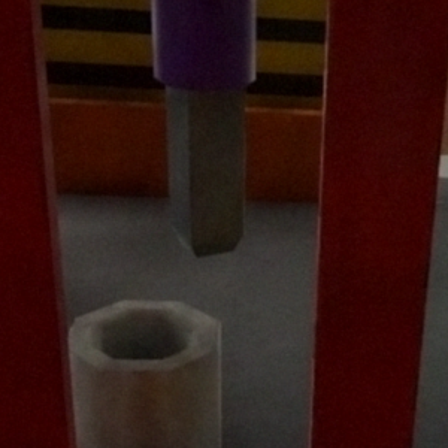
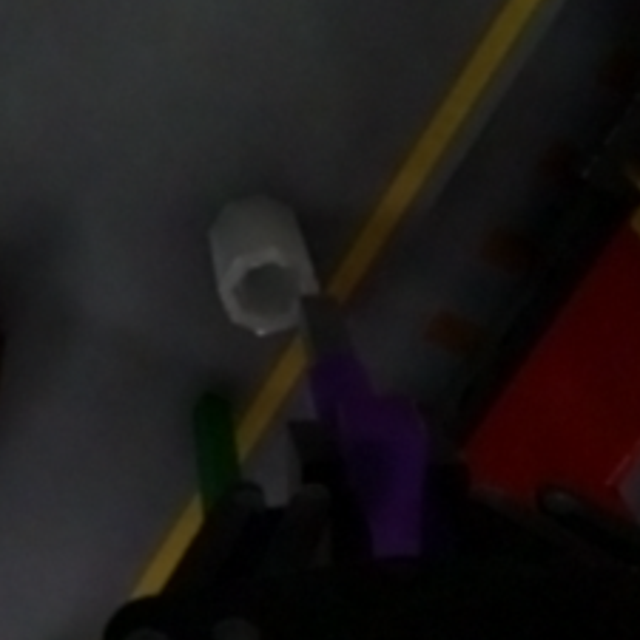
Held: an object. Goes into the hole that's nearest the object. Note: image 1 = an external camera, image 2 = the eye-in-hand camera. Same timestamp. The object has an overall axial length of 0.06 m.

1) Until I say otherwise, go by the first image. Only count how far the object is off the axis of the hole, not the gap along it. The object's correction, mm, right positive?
-9.3 mm
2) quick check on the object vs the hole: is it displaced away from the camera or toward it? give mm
toward the camera, 4.1 mm
